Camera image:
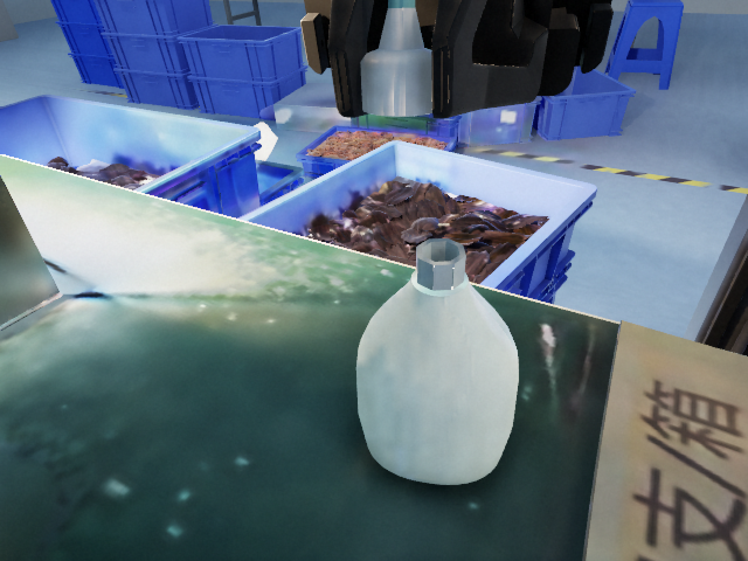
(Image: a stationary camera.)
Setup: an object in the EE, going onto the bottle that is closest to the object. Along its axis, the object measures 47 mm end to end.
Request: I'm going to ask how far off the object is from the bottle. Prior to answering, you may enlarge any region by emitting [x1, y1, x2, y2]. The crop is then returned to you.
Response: [190, 0, 610, 420]
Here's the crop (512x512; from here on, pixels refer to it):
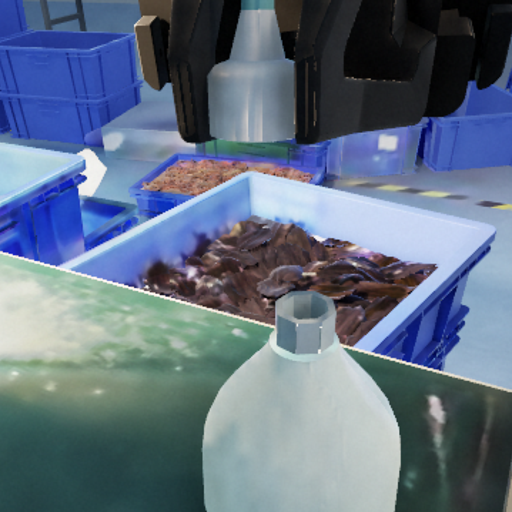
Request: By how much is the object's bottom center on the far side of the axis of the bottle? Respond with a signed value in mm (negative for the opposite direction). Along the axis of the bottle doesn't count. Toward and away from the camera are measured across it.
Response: +1.9
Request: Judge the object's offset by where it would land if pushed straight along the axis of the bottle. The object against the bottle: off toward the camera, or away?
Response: away
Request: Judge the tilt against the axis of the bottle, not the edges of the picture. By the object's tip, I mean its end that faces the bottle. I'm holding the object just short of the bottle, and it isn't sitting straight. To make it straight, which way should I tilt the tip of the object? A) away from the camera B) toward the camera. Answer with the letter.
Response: A
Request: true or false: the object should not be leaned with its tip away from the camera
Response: false
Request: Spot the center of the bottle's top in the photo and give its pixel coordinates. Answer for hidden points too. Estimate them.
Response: (305, 306)
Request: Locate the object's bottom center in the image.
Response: (256, 134)
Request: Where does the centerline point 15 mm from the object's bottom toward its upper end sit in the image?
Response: (257, 35)
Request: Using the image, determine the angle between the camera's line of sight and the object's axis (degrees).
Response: 80°
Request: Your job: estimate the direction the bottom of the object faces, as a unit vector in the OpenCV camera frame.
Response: [0.02, 0.87, 0.49]
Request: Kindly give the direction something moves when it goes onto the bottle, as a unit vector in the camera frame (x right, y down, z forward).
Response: [0.05, 0.80, 0.60]
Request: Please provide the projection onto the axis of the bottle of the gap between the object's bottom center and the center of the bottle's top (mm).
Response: 33.6 mm
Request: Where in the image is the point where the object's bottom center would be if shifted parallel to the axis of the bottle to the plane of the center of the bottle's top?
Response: (259, 300)
